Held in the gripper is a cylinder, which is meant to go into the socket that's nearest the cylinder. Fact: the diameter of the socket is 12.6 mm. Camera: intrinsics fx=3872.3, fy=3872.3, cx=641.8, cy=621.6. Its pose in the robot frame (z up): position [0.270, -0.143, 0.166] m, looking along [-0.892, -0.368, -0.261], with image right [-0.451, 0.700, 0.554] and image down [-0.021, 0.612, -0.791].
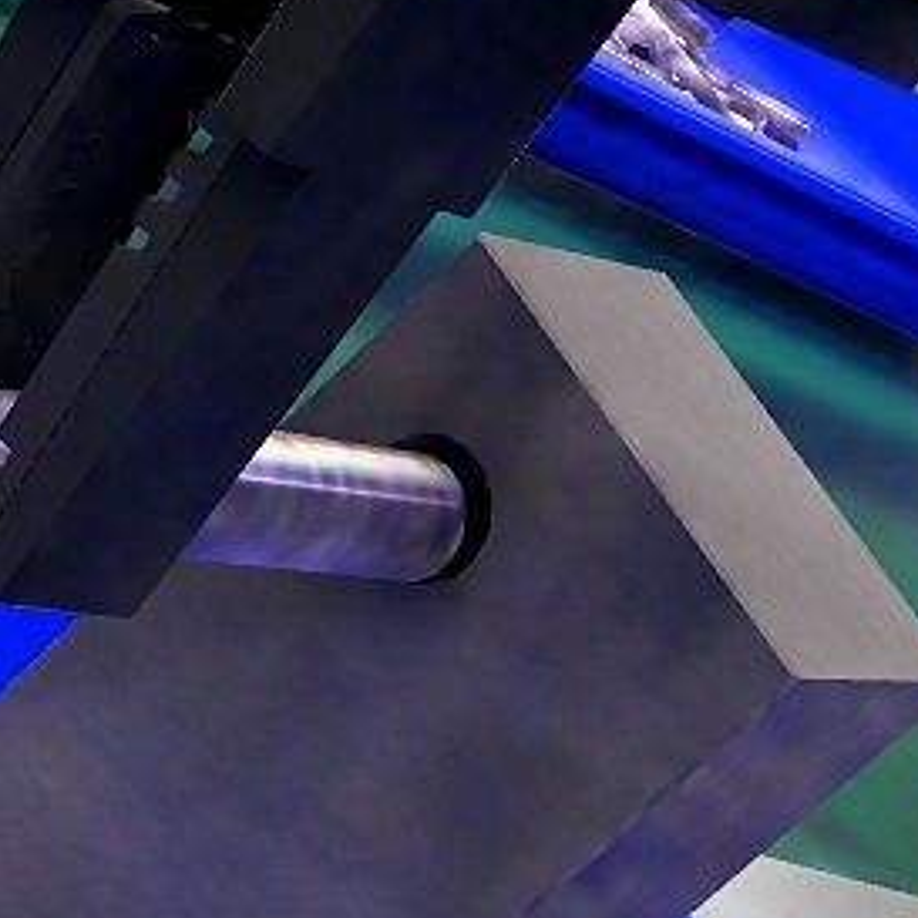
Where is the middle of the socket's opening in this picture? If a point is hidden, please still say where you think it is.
[424, 509]
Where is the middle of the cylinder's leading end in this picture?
[415, 517]
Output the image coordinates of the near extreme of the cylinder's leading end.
[469, 522]
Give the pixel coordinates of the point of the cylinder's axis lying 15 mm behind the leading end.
[311, 504]
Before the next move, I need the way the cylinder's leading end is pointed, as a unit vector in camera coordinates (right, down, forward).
[0.50, 0.05, 0.86]
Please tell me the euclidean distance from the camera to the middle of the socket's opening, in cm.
32.3 cm
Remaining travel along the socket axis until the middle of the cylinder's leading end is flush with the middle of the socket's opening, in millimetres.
2 mm
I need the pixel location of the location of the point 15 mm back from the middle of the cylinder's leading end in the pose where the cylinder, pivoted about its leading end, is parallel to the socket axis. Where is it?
[320, 508]
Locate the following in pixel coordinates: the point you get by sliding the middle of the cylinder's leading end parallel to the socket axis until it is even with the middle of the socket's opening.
[424, 518]
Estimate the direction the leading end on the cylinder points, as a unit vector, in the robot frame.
[-1.00, 0.06, 0.02]
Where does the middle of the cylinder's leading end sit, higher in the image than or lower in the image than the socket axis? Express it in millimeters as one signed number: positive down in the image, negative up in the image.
+1
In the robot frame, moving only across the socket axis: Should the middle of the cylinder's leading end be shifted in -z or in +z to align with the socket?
+z
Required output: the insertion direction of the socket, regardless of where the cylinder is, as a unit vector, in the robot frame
[-1.00, 0.00, 0.00]
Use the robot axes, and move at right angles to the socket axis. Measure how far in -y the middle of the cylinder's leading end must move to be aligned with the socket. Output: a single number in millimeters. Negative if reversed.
0
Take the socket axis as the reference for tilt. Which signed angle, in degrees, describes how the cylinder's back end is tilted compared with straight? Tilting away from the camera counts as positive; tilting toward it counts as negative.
+3°
